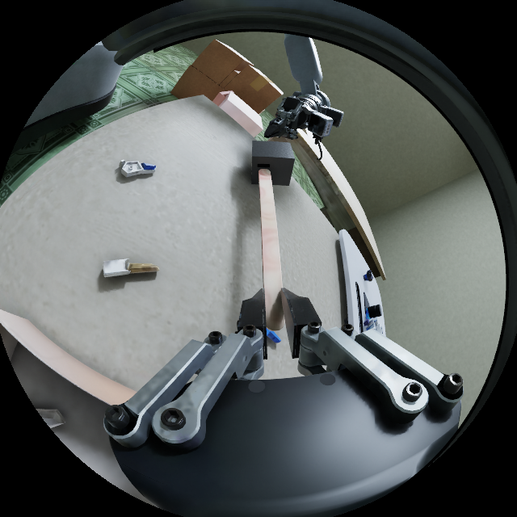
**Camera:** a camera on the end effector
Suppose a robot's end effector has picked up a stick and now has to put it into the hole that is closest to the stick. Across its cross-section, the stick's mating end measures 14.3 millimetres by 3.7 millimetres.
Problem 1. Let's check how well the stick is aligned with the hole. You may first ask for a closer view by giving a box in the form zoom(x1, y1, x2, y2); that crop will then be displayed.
zoom(220, 120, 320, 220)
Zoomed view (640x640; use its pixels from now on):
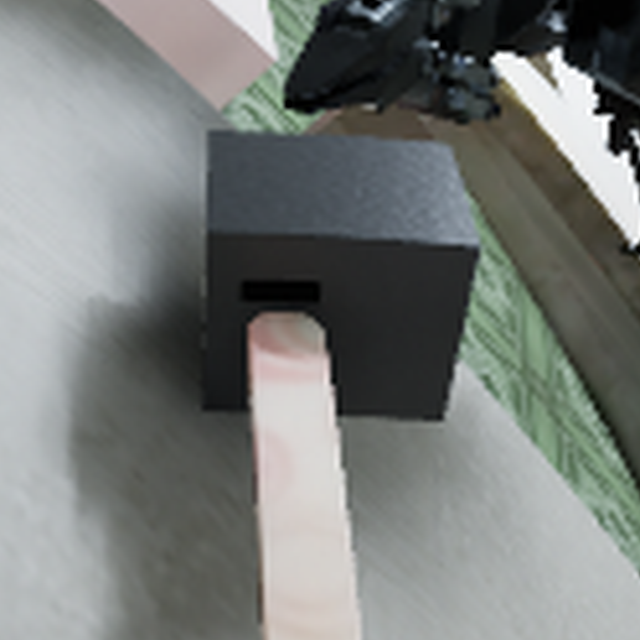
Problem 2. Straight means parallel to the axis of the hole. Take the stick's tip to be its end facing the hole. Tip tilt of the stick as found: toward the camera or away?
As found, the tip is tilted 2° away from the camera.
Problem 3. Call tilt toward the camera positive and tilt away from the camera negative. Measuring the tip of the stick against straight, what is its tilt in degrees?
-2°
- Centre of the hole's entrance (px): (280, 291)
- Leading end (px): (284, 318)
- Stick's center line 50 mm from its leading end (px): (297, 484)
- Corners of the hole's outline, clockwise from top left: (240, 278), (322, 281), (319, 303), (239, 300)
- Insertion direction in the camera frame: [-0.02, -0.89, 0.46]
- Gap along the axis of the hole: 7 mm
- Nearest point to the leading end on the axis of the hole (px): (281, 311)
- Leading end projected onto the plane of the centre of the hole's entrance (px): (283, 298)
